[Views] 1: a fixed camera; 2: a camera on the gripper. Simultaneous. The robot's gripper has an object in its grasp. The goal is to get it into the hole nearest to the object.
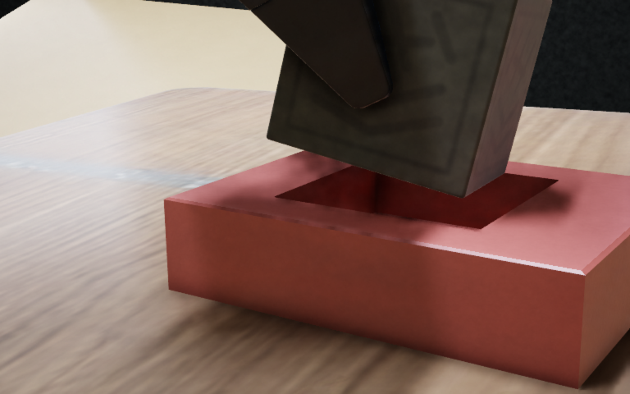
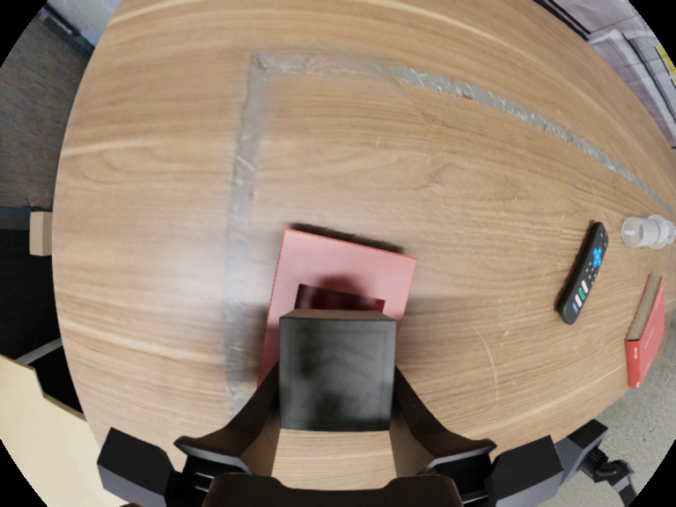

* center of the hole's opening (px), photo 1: (419, 188)
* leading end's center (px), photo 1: (391, 157)
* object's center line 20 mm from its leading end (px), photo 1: (408, 88)
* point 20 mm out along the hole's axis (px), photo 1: (421, 118)
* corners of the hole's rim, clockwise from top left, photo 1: (272, 196), (375, 156), (559, 180), (478, 230)
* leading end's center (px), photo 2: (335, 353)
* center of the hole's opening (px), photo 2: (333, 336)
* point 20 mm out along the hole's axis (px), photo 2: (336, 349)
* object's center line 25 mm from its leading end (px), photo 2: (335, 363)
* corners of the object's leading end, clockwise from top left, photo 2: (295, 308), (377, 310), (374, 393), (294, 391)
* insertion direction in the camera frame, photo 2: [-0.12, -0.07, 0.99]
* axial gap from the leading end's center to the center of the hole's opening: 8 mm
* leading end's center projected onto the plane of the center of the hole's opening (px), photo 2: (334, 347)
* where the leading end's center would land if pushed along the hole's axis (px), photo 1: (390, 186)

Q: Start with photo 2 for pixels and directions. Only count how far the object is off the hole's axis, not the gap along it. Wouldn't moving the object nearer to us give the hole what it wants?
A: Yes

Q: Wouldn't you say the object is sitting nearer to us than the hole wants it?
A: No

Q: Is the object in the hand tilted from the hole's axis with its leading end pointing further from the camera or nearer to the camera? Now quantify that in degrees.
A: 13.1 degrees further

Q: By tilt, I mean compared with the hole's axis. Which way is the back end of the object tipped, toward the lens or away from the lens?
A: Toward the lens

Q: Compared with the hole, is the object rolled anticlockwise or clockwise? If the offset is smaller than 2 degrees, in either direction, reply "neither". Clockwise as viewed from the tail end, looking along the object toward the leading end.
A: anticlockwise

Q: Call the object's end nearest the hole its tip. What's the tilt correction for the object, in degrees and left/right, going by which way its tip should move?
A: 2.9° left

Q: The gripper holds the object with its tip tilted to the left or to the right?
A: The tip is tilted to the right.

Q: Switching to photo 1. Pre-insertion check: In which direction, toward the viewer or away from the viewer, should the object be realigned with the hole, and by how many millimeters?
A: Toward the viewer, 2 mm

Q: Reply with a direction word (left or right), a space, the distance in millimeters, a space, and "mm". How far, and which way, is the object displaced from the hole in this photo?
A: left 8 mm

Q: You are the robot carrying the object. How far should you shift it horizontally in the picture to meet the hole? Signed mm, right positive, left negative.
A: +8 mm
